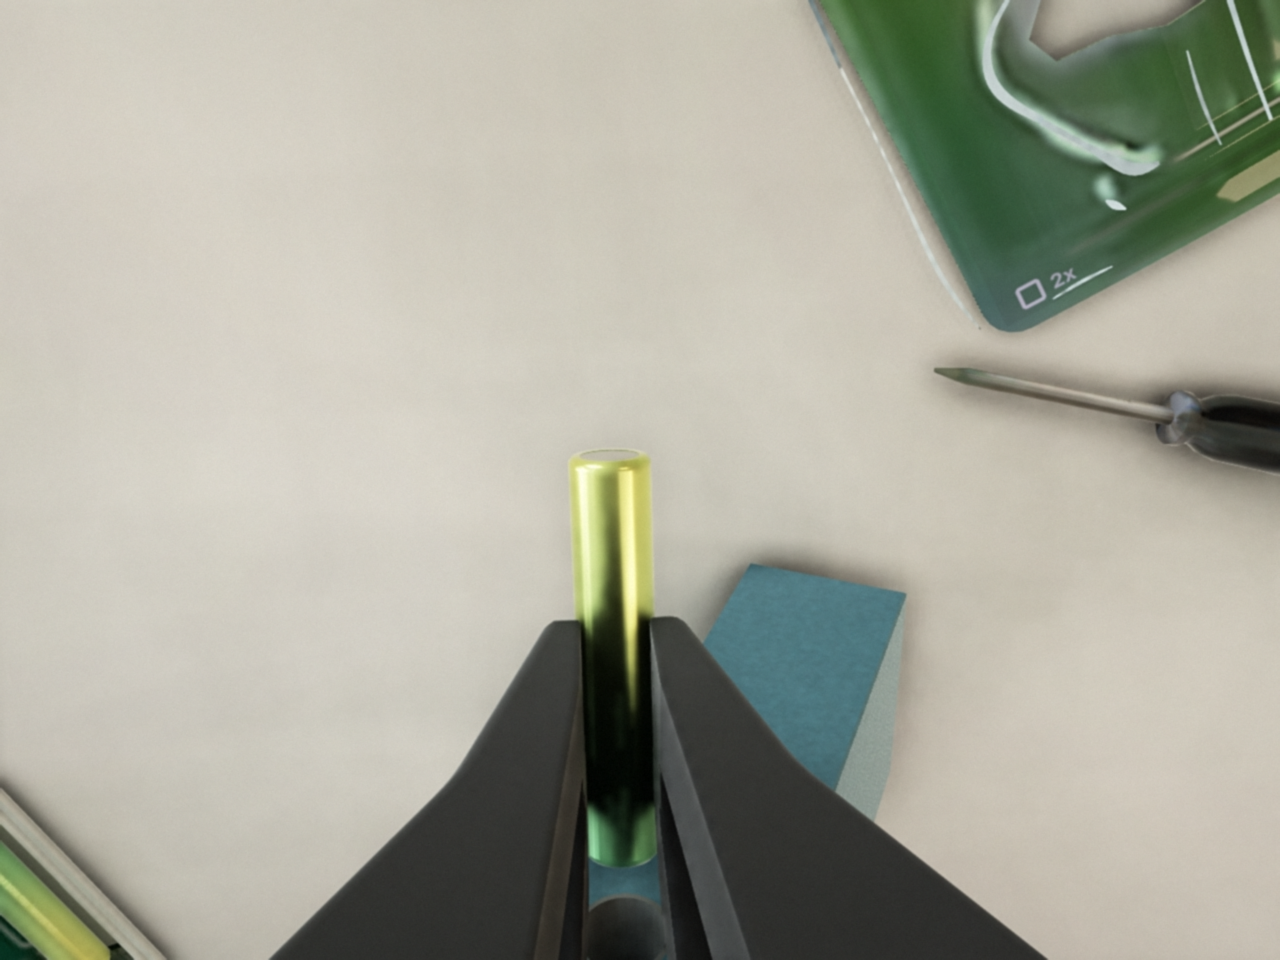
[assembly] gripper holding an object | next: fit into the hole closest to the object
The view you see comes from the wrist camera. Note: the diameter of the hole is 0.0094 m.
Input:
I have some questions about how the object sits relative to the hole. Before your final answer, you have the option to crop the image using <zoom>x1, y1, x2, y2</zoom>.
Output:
<zoom>430, 400, 990, 960</zoom>
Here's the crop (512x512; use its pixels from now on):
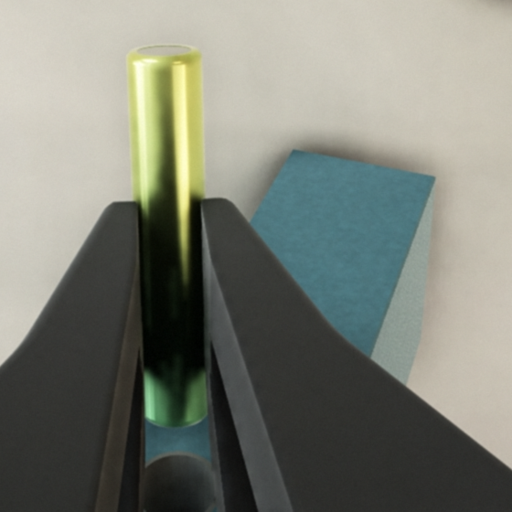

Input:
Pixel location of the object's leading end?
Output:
(176, 417)

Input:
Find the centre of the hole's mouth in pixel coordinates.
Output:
(176, 487)

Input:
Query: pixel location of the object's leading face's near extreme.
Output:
(177, 437)

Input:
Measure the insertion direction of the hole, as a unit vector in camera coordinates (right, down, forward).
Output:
[0.03, 0.88, 0.48]

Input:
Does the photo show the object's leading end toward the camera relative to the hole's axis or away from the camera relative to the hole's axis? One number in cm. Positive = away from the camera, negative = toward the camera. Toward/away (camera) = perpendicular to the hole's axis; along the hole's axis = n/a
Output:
-0.04

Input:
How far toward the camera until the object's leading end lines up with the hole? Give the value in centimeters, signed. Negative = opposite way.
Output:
-0.04

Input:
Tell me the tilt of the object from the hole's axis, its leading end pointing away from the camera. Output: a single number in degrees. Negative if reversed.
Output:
-16

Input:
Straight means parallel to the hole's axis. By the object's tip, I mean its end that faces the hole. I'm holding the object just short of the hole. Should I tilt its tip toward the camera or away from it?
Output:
Away from the camera.

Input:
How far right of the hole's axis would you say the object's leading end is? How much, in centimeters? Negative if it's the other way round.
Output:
0.04

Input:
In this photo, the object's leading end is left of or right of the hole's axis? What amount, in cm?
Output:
0.04 cm right

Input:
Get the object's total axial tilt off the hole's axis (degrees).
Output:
16
